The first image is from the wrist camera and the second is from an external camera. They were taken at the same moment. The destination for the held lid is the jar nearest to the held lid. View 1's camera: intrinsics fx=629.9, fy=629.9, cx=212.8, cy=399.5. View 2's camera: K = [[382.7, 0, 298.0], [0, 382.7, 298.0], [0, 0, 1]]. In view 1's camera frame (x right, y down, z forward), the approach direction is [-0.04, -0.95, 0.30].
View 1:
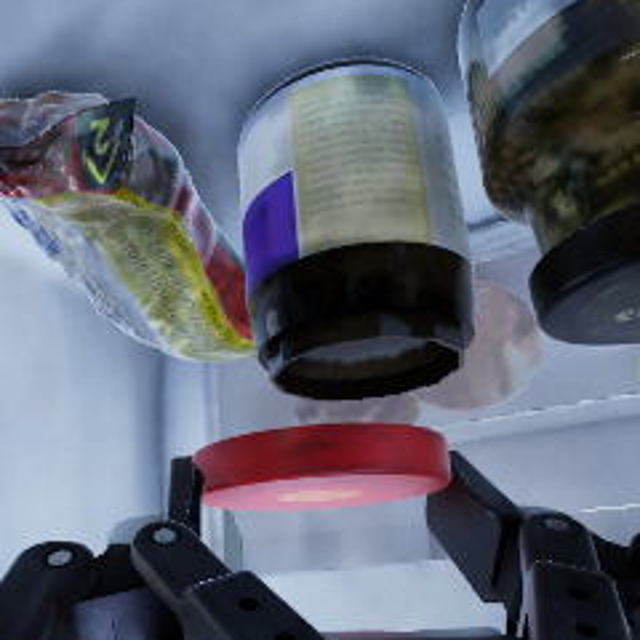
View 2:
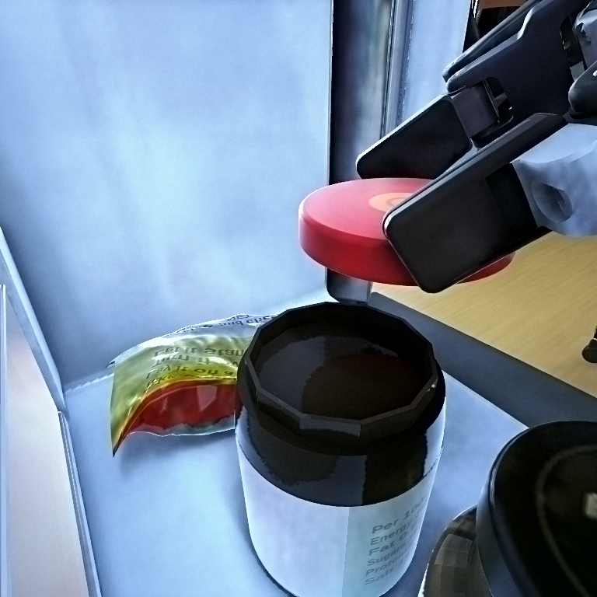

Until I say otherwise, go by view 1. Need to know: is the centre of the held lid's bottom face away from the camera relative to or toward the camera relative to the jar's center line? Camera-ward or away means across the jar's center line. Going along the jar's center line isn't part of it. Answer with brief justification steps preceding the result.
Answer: View 1: leading end at [314, 453], jar at [365, 373]
View 2: leading end at [400, 237], jar at [339, 350]
Let g be the gap along the axis, d the offset away from view 1's camera, and s the offset to the right in view 1
s ≈ -15.8 mm
In view 1 it looks 18.7 mm out along the axis: 0.95 g + 0.32 d + 0.01 s = 18.7
In view 2 it looks 17.4 mm across the axis (right is positive): -0.94 d + 0.34 s = 17.4
Solving: g = 28.0 mm, d = -24.2 mm
=> Toward
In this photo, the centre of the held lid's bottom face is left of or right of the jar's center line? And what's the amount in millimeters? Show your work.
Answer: Leading end at [314, 453], jar at [365, 373]
Gap along the axis ≈ 28.0 mm
Pushed straight on, it lands at [306, 351]
Its miss has a component of 56.7 px left
Scale that way ≈ 3.58 px/mm
Offset = 56.7 / 3.58 = 15.8 mm
=> Left, 15.8 mm
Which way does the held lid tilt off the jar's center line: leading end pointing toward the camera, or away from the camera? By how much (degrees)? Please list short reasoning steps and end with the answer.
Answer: If it were straight, the held lid would be seen about 78° from end-on
It's seen about 79° from end-on
Its back end leans 79 - 78 = 1° away from the camera, so its leading end points toward the camera
=> Toward, 1°
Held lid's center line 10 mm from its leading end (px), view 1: [318, 492]
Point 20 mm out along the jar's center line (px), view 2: [342, 293]
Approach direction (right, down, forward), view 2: [0.02, 0.86, 0.51]
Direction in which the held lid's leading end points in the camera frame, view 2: [0.03, 0.85, 0.52]
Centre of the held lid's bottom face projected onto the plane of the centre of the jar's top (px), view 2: [391, 312]
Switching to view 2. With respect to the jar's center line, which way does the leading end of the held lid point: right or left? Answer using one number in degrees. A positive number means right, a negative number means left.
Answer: 1
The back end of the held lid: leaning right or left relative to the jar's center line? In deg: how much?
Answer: Left, 1°
